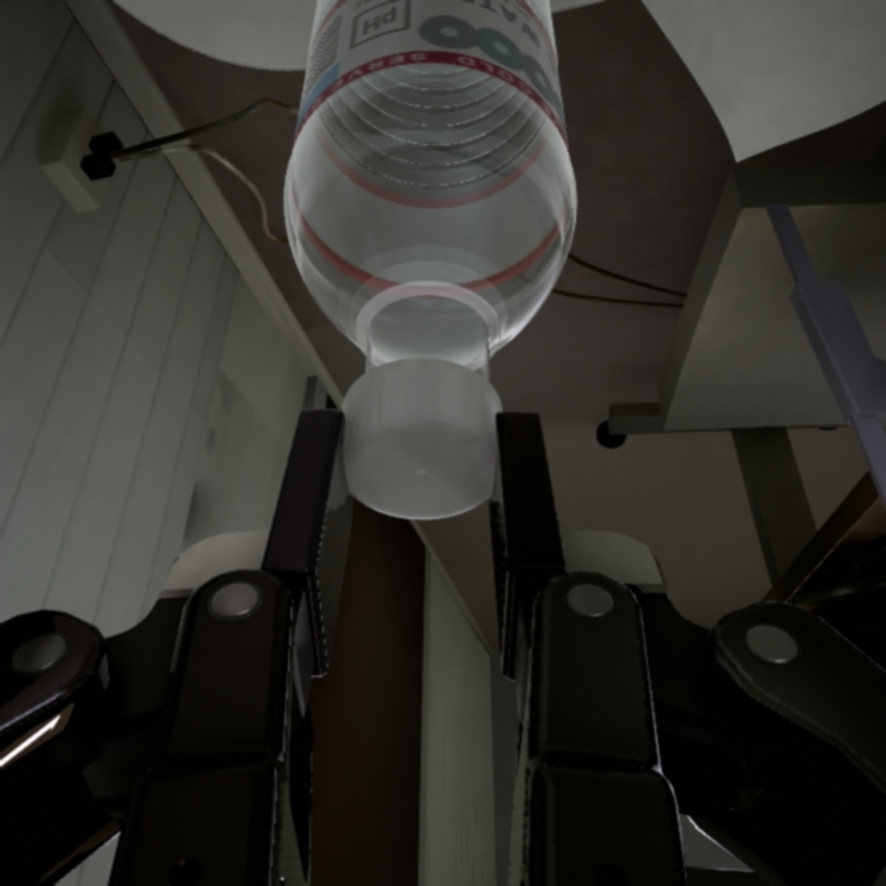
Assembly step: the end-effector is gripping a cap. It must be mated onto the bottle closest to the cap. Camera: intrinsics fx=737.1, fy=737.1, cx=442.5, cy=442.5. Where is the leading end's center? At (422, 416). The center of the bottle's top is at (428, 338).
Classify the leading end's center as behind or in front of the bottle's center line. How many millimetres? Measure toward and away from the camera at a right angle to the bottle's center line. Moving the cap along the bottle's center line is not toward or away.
in front, 7.1 mm
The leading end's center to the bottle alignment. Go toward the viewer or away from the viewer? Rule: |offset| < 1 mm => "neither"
away
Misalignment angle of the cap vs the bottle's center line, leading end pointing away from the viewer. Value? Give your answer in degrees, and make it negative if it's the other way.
7.0
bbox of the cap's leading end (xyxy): [341, 358, 502, 465]
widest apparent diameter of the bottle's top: 146 px
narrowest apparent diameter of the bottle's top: 97 px
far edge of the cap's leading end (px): (421, 465)
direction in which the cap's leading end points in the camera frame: [-0.01, -0.77, 0.64]
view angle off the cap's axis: 48.1 deg
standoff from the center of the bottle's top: 23.7 mm
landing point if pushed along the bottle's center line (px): (425, 313)
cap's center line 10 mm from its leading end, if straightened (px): (421, 466)
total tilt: 7.0 deg
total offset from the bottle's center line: 7.1 mm
